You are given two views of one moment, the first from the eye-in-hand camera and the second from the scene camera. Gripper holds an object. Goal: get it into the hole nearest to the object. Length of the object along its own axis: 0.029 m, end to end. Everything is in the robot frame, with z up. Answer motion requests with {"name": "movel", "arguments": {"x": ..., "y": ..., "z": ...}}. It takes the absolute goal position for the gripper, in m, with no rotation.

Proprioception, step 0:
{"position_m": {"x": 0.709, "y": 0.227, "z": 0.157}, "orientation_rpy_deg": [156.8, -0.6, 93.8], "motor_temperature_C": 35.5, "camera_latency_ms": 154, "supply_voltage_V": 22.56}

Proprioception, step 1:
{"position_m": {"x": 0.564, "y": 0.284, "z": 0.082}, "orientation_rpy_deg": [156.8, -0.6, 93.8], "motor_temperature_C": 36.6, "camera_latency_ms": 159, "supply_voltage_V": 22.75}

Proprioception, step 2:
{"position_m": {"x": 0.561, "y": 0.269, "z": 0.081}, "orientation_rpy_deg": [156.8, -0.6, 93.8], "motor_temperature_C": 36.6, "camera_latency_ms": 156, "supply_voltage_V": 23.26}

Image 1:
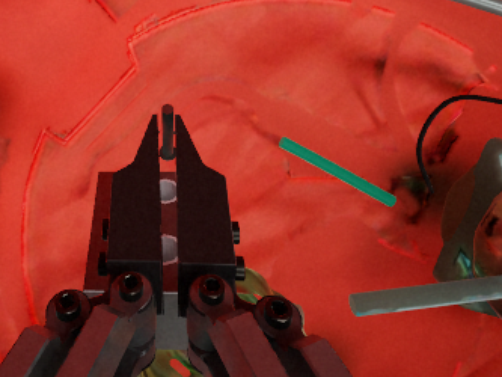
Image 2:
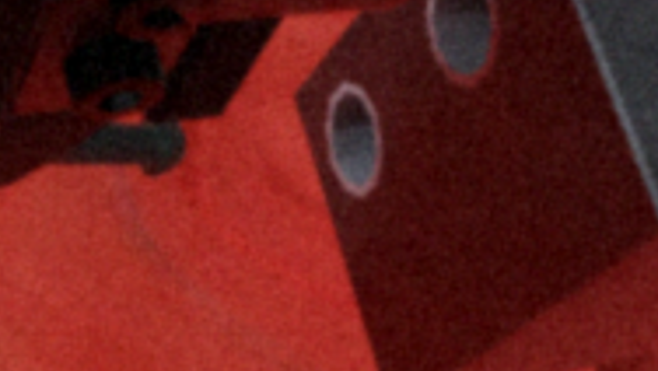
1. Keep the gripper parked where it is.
{"name": "movel", "arguments": {"x": 0.561, "y": 0.269, "z": 0.081}}
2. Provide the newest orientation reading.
[156.8, -0.6, 93.8]
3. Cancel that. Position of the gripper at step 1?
{"x": 0.564, "y": 0.284, "z": 0.082}
